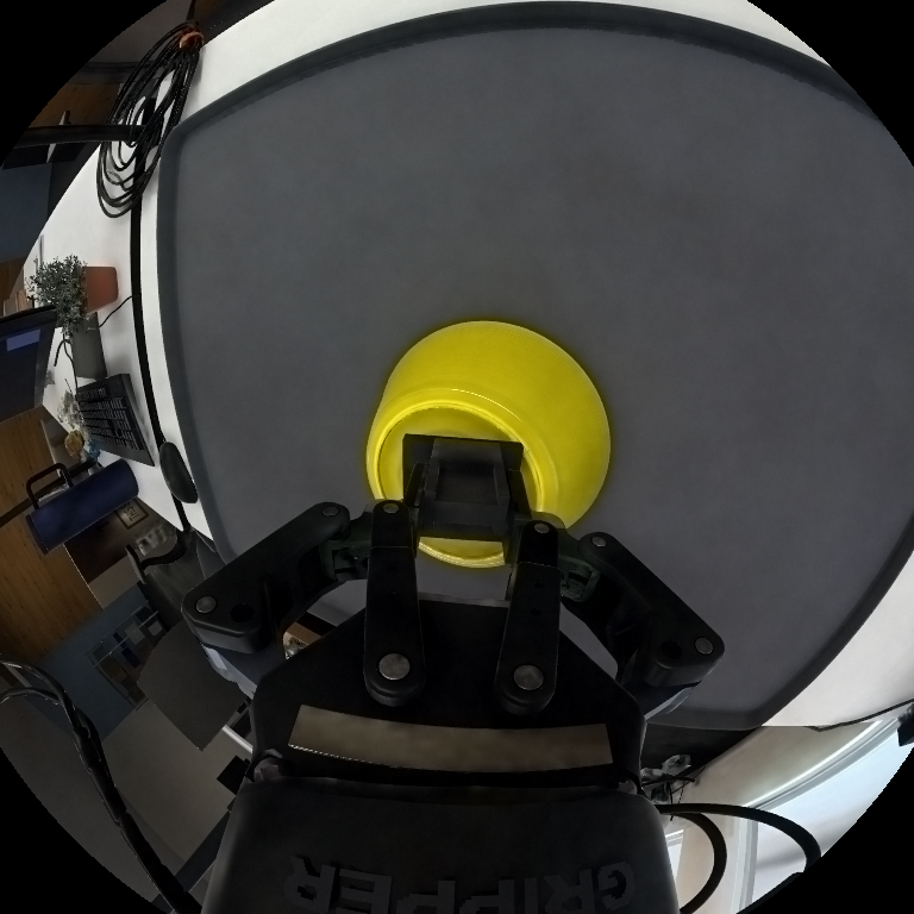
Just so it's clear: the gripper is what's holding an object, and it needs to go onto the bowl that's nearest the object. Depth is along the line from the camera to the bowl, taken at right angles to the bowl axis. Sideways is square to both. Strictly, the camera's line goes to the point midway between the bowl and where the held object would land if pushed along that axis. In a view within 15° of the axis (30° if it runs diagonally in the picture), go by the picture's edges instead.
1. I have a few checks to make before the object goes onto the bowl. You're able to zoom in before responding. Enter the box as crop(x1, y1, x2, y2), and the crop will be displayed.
crop(290, 300, 700, 710)
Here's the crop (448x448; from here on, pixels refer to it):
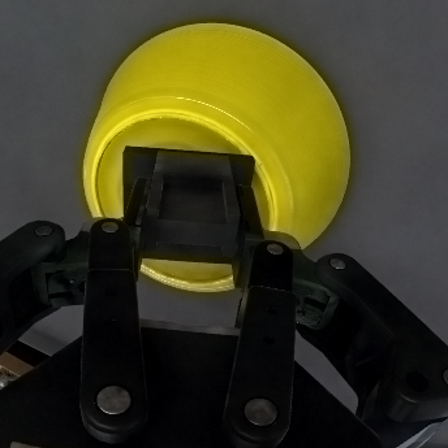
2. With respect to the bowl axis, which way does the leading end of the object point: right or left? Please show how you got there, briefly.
Leading end at x=184, y=208
50 mm back along its center line: x=181, y=274
If it were straight, that would be at x=138, y=270
The difference has a component of 36.4 px right
At about 2.61 px/mm, that's 36.4 / 2.61 = 13.9 mm
Its rear end leans asin(13.9 / 50) = 16° that way, so its leading end points left
So: Left
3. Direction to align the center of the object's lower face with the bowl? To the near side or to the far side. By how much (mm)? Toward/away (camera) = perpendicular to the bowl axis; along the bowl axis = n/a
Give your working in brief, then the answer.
Leading end at x=184, y=208, bowl at x=177, y=205
Gap along the axis ≈ 15.7 mm
Pushed straight on, it lands at x=195, y=193
Its miss has a component of 20.4 px to the near side
Scale that way ≈ 1.55 px/mm
Offset = 20.4 / 1.55 = 13.2 mm
So: Far side, 13.2 mm
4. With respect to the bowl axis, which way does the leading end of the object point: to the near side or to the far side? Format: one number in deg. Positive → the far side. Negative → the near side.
11
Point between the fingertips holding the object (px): x=191, y=203
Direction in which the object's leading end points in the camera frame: [0.02, -0.42, 0.91]
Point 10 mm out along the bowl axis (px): x=170, y=215
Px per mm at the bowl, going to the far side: 1.5
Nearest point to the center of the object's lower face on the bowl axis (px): x=166, y=220
